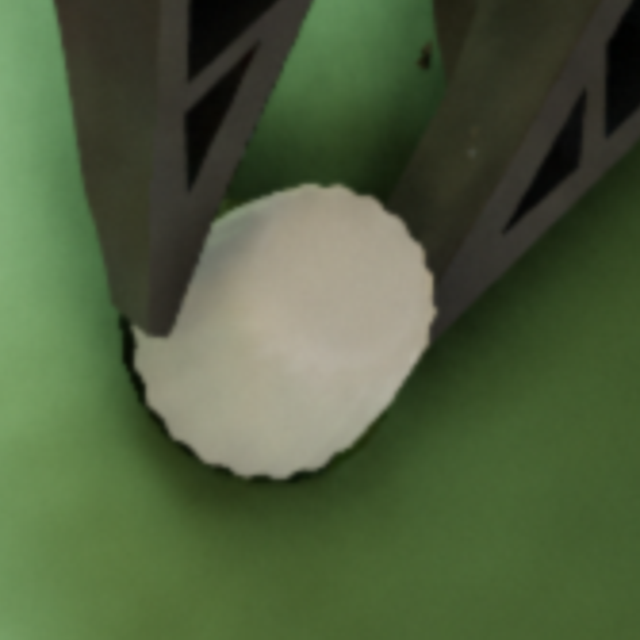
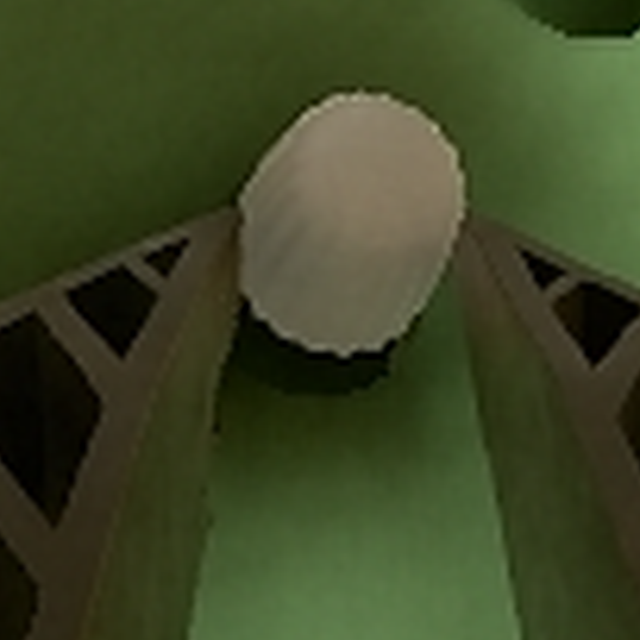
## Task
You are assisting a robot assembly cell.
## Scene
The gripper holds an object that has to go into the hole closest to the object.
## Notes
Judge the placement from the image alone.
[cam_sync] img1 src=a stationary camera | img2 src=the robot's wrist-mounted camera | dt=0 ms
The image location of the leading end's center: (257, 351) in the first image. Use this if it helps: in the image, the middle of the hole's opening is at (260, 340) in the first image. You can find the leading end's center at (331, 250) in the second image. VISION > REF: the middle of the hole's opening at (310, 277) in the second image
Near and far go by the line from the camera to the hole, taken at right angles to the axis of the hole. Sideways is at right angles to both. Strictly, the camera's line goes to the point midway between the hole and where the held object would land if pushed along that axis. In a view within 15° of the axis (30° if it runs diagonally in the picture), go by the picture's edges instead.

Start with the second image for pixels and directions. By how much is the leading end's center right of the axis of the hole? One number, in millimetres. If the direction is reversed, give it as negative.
0.3
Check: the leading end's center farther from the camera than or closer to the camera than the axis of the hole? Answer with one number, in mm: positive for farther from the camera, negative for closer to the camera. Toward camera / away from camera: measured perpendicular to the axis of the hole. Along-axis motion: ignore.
1.7
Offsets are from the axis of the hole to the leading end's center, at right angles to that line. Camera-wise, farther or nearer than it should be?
Farther
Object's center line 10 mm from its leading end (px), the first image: (316, 302)
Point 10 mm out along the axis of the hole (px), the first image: (320, 288)
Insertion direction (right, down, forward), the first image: [-0.28, 0.25, 0.93]
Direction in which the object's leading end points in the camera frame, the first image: [-0.28, 0.23, 0.93]
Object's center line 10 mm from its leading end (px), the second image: (365, 191)
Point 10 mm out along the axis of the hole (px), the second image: (342, 223)
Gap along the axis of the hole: 2.1 mm
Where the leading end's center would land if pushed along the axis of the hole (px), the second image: (324, 261)
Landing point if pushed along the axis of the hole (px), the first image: (244, 362)
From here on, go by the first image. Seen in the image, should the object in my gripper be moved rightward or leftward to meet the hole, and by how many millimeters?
Rightward, 1.0 mm
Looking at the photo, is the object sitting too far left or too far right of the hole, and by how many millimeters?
Too far left, 1.0 mm
